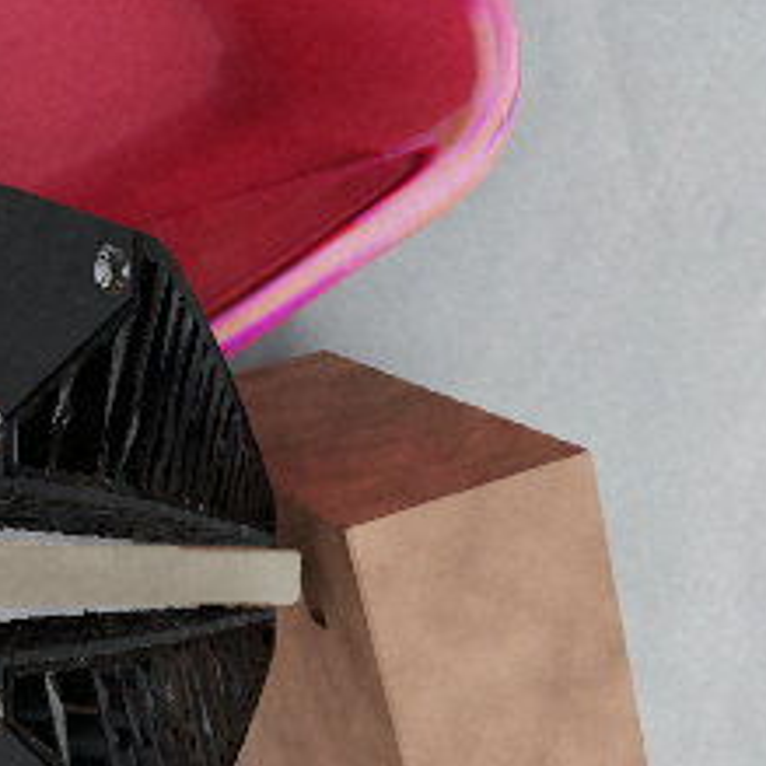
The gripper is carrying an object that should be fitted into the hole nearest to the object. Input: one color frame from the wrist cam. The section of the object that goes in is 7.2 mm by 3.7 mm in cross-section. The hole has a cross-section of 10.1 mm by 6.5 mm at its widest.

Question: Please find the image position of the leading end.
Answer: [297, 576]
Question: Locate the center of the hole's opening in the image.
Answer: [309, 589]
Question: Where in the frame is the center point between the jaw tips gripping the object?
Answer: [241, 576]
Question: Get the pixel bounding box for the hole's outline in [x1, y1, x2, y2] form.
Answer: [292, 548, 327, 629]
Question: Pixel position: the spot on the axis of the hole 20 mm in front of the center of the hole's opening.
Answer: [149, 643]
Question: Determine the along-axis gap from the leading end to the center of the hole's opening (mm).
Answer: 0.8
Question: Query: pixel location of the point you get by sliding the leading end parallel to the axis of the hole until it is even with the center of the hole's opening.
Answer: [303, 574]
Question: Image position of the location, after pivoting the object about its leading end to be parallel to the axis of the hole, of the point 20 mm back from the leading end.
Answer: [136, 630]
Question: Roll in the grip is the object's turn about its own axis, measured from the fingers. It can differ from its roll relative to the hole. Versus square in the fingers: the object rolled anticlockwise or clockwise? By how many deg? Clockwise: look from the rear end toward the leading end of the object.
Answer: Can't tell exactly from this view: somewhere between 24° clockwise and 5° anticlockwise. A closer look or another angle would help.
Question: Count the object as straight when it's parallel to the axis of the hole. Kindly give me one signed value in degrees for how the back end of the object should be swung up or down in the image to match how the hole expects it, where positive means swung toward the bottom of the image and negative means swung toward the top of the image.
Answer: +19°
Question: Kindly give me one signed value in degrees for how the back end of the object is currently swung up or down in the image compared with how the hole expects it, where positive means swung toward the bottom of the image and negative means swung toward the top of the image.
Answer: -19°
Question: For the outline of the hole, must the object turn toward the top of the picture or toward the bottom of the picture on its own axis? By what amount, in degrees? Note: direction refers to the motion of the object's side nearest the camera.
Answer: Unclear from this view: somewhere between 12° up and 17° down. A closer look or another angle would help.
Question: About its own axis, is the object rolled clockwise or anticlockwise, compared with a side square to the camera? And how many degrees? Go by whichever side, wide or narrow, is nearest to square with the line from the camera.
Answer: Can't tell exactly from this view: somewhere between 18° clockwise and 10° anticlockwise. I'd look again from closer, or from another side.
